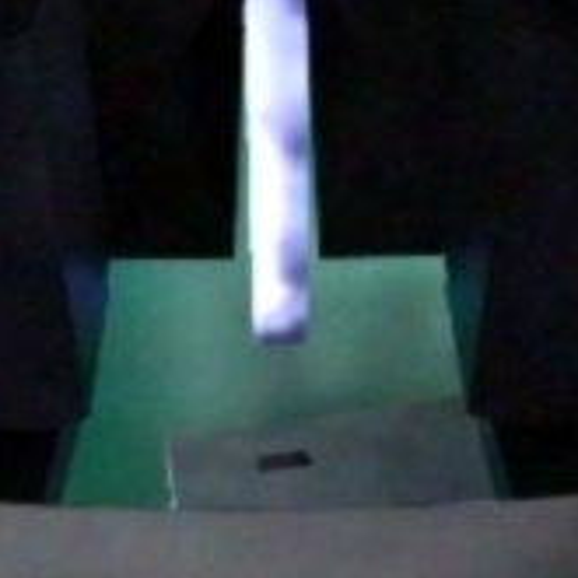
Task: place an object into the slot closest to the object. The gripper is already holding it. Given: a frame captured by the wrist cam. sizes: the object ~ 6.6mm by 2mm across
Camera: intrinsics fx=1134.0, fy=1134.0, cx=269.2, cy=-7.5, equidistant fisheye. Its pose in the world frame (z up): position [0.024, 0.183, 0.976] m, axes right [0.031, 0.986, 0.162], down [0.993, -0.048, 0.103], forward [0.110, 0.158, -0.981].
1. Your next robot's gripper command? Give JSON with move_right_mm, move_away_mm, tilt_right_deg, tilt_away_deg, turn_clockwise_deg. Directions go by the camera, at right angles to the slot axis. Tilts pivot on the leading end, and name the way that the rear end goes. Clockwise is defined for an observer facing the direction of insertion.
{"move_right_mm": 0.5, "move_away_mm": -1.8, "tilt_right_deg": 1, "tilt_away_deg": 0, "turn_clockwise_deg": -10}
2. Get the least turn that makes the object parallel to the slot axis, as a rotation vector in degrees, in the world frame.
[0, 0, 0]
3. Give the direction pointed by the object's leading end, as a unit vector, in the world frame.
[0.93, 0.05, -0.36]
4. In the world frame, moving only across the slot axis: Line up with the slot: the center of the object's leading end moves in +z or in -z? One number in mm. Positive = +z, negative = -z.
1.7
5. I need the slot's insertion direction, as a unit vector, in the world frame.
[0.93, 0.04, -0.37]
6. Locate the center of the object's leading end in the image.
(280, 339)
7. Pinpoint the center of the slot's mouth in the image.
(284, 461)
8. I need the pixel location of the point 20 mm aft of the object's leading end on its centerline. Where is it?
(279, 220)
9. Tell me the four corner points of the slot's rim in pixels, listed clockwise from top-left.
(256, 457), (307, 449), (311, 464), (259, 472)
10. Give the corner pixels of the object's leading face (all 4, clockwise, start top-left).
(254, 334), (306, 333), (306, 344), (254, 345)
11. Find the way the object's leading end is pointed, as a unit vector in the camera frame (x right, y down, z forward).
[0.01, 0.89, 0.46]
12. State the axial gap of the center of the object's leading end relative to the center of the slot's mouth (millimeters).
23.2
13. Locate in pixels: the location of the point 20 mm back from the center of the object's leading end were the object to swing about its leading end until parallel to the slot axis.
(280, 220)
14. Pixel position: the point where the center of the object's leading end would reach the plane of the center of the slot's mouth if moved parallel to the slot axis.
(280, 451)
